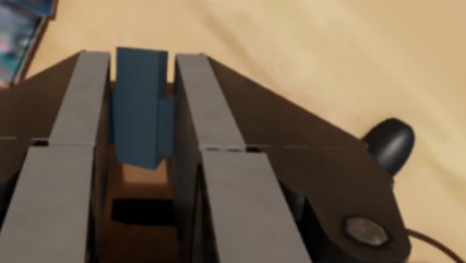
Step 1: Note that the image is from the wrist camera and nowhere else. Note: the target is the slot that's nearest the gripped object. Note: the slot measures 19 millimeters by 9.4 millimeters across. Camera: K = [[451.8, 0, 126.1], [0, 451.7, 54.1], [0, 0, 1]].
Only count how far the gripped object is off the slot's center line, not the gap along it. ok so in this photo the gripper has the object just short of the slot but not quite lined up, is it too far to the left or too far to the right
too far to the left
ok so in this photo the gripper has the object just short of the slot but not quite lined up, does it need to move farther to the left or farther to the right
farther to the right
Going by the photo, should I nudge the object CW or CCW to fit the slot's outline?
Nudge it 24° CCW.
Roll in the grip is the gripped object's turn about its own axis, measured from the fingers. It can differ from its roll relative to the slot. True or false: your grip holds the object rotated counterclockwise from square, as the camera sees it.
False
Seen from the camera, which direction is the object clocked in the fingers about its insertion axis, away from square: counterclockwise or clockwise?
clockwise
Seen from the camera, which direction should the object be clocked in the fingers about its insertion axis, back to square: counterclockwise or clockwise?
counterclockwise
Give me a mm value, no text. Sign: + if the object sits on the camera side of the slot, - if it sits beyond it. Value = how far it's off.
2
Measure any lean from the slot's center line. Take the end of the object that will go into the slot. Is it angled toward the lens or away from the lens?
Toward the lens
